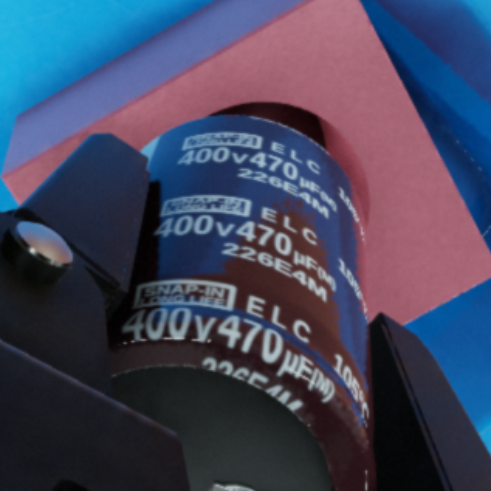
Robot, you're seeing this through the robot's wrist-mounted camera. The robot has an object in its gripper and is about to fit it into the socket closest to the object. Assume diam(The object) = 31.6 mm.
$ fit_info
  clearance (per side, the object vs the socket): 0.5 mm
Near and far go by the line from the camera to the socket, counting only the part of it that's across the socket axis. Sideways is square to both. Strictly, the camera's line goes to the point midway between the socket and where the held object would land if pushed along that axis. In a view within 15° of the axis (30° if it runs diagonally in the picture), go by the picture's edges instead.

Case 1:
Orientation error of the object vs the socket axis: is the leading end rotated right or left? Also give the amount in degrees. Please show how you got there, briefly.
Leading end at [236, 228]
30 mm back along its center line: [209, 371]
If it were straight, that would be at [281, 328]
The difference has a component of 84.4 px left
At about 10.12 px/mm, that's 84.4 / 10.12 = 8.3 mm
Its tail end leans asin(8.3 / 30) = 16° that way, so its leading end points right
So: Right, 16°
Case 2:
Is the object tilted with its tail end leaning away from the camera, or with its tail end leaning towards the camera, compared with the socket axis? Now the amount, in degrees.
Away, 3°
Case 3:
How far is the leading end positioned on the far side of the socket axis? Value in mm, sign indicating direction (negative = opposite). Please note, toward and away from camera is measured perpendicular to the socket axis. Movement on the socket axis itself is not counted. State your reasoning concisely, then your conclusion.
Leading end at [236, 228], socket at [259, 211]
Gap along the axis ≈ 19.5 mm
Pushed straight in, it lands at [216, 183]
Its miss has a component of 43.4 px towards the camera
Scale that way ≈ 6.56 px/mm
Offset = 43.4 / 6.56 = 6.6 mm
So: -6.6
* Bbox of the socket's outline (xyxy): [147, 101, 369, 315]
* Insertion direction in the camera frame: [-0.05, -0.24, 0.97]
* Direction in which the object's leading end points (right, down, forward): [0.18, -0.40, 0.90]
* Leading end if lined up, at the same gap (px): [284, 259]
